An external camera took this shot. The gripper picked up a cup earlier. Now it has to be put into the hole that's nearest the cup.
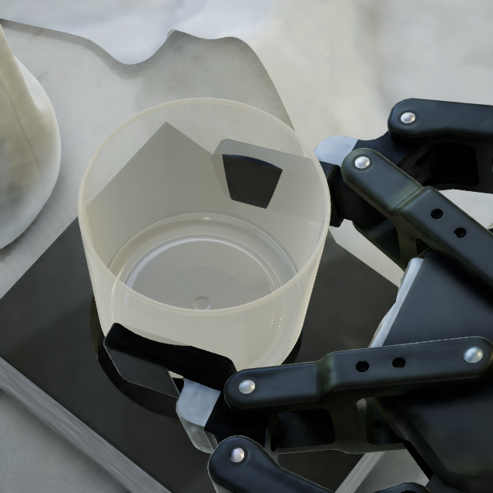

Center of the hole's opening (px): [197, 316]
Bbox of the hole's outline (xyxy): [90, 220, 304, 419]
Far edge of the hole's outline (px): [191, 219]
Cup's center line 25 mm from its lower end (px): [202, 265]

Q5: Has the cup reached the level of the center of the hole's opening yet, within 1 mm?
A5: No
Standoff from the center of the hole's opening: 15.6 mm
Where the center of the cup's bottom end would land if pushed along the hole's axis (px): [202, 325]

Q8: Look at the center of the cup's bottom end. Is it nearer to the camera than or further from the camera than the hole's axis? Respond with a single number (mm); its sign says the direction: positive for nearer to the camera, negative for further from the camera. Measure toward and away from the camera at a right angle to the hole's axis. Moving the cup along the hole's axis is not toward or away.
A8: 2.9

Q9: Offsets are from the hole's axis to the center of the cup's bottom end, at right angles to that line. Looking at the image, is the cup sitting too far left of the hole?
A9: No

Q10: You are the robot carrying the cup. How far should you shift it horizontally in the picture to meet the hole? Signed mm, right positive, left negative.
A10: -1.6 mm

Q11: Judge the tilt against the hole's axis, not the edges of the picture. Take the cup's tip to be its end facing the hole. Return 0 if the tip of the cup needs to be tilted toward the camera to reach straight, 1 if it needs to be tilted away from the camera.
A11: 1
